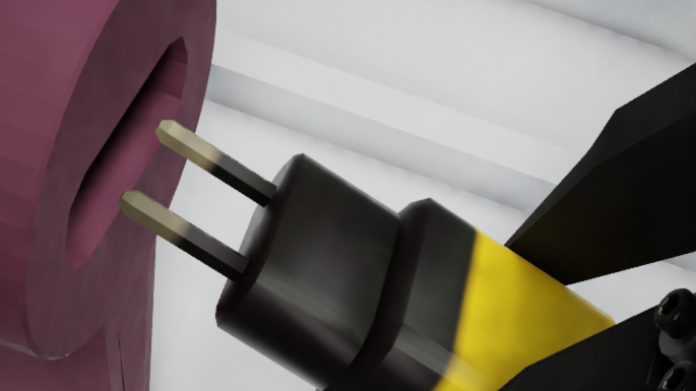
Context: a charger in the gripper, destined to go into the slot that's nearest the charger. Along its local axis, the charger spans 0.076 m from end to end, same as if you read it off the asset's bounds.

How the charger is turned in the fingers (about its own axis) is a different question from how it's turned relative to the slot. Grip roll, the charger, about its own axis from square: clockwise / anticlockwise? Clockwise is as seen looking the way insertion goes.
clockwise

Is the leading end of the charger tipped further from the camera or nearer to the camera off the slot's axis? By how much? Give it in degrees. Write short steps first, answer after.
If it were straight, the charger would be seen about 74° from end-on
It's seen about 94° from end-on
Its tail end leans 94 - 74 = 20° further from the camera, so its leading end points nearer to the camera
So: nearer, 20°

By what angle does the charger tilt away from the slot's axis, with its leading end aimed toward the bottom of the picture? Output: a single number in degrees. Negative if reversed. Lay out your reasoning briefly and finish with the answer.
Leading end at [140, 159]
50 mm back along its center line: [435, 344]
If it were straight, that would be at [482, 276]
The difference has a component of 83.2 px toward the bottom of the picture
At about 7.11 px/mm, that's 83.2 / 7.11 = 11.7 mm
Its tail end leans asin(11.7 / 50) = 14° that way, so its leading end points toward the top of the picture
So: -14

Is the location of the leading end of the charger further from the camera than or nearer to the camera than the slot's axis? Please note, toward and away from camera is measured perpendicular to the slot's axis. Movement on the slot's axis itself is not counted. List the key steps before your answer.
Leading end at [140, 159], slot at [129, 150]
Gap along the axis ≈ 2.6 mm
Pushed straight in, it lands at [123, 153]
Its miss has a component of 5.2 px nearer to the camera
Scale that way ≈ 2.15 px/mm
Offset = 5.2 / 2.15 = 2.4 mm
So: nearer
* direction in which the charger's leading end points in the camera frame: [-0.81, -0.53, -0.26]
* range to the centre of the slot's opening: 24.0 cm
